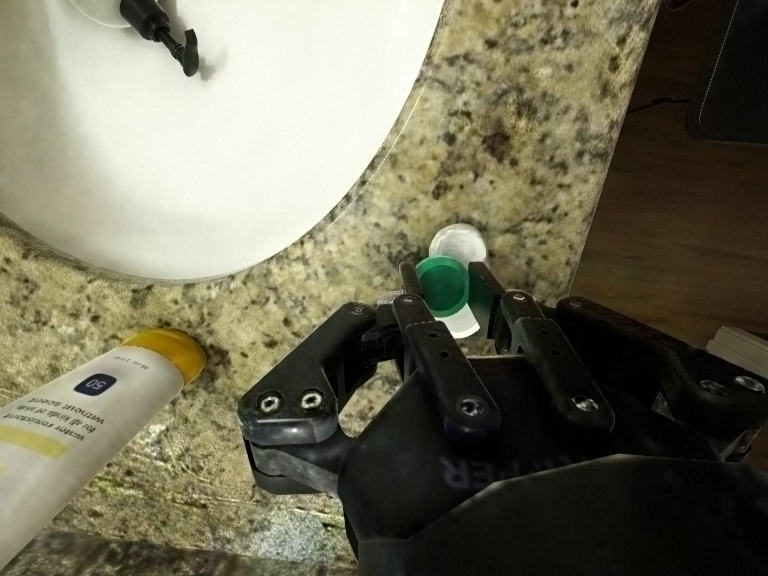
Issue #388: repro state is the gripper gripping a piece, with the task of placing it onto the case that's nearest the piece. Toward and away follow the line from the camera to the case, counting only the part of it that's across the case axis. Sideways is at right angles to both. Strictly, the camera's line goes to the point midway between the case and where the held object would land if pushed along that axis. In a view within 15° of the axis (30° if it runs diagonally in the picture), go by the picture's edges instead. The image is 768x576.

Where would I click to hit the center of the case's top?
(460, 254)

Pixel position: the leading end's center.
(437, 284)

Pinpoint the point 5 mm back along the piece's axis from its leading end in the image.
(439, 286)

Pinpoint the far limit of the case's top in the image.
(471, 276)

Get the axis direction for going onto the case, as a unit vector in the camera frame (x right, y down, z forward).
[0.04, -0.32, 0.95]

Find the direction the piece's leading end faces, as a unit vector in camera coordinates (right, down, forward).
[-0.04, -0.21, 0.98]

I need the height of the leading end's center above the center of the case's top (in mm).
9.3 mm

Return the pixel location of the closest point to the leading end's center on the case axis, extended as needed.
(463, 259)

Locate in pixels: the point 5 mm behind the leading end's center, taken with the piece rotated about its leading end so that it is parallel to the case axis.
(438, 287)

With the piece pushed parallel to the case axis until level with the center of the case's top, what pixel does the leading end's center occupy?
(435, 279)

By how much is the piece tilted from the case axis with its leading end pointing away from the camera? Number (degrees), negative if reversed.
+3

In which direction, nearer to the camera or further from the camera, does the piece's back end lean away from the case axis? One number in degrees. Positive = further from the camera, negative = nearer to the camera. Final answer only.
-3

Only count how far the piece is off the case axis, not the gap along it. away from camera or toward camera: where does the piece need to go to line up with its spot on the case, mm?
toward camera, 6.1 mm

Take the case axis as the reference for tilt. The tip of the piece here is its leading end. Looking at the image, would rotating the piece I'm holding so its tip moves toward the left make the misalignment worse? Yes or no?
Yes

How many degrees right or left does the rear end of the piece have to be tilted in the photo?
7° left.
